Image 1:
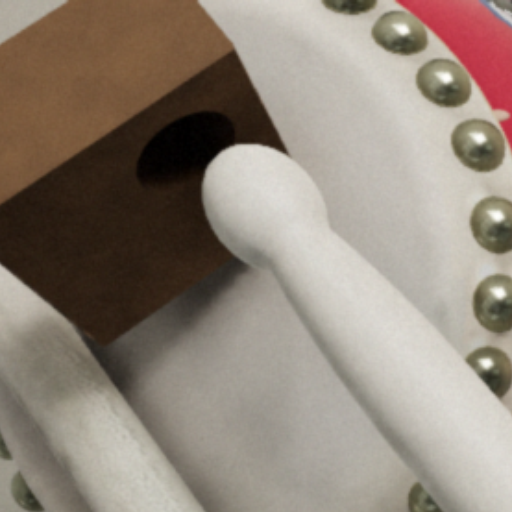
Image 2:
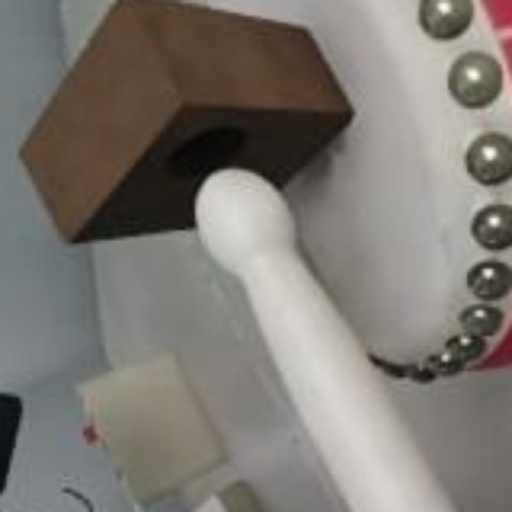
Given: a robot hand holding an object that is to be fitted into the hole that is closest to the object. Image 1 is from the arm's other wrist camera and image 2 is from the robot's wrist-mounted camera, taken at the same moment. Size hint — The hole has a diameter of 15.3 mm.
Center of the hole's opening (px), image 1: [186, 153]
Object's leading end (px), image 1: [224, 158]
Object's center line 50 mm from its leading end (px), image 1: [449, 429]
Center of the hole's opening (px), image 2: [207, 153]
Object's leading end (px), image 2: [218, 174]
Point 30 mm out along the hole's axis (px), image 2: [288, 303]
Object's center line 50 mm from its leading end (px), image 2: [366, 442]
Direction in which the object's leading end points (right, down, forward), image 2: [-0.49, -0.86, 0.11]
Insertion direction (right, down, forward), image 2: [-0.49, -0.87, 0.09]
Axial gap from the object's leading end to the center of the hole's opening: 6 mm
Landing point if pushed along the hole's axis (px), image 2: [200, 141]
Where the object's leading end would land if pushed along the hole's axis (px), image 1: [197, 126]

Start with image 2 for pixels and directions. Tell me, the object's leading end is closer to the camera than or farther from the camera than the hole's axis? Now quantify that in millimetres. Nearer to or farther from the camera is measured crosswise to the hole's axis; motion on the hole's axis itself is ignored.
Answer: Closer, 5 mm

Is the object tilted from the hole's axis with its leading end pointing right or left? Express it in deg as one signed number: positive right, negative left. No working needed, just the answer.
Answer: -1

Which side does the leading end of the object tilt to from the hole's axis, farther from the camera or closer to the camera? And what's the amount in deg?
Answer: Farther, 1°

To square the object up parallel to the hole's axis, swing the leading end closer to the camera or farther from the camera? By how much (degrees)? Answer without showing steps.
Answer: Closer, 1°

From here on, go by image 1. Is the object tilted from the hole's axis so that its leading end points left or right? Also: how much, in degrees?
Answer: Left, 1°
